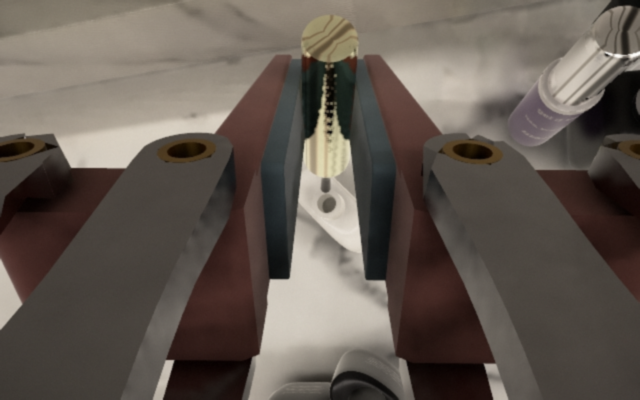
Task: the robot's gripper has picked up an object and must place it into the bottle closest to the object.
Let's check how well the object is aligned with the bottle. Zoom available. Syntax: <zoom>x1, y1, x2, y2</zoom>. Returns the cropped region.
<zoom>290, 130, 390, 230</zoom>
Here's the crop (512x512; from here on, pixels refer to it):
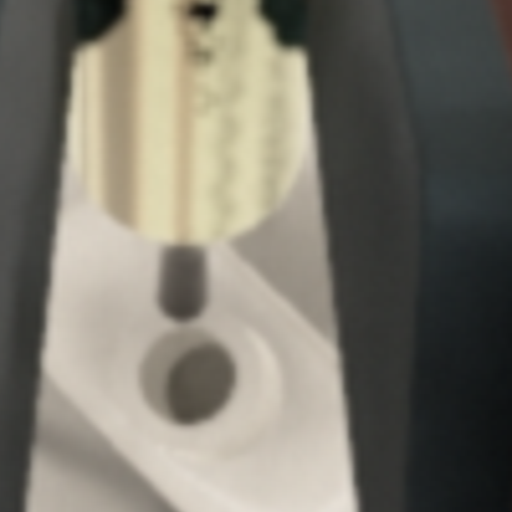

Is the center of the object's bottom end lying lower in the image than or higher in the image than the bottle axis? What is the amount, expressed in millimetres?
Higher, 5.9 mm

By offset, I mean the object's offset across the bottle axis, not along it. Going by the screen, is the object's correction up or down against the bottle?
The correction is down on the screen.

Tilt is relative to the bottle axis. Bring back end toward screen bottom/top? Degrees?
Toward screen bottom, 9°

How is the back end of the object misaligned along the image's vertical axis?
Tilted up

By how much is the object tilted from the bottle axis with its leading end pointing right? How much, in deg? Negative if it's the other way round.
-11

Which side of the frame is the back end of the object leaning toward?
Right

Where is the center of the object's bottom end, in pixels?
(182, 295)

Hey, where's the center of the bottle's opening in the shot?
(187, 376)

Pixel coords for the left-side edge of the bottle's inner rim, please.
(138, 377)

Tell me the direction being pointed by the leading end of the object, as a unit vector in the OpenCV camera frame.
[0.00, 0.26, 0.97]

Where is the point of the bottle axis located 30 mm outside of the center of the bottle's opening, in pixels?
(99, 324)

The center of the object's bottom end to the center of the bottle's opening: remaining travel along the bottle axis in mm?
Can't tell exactly when looking along the axis: roughly 0 to 7 mm. A look from the side would settle it.

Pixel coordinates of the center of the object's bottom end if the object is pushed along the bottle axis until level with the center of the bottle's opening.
(184, 296)

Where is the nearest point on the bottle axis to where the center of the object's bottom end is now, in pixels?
(185, 375)

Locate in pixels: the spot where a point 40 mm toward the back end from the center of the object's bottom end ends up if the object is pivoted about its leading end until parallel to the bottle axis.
(54, 195)
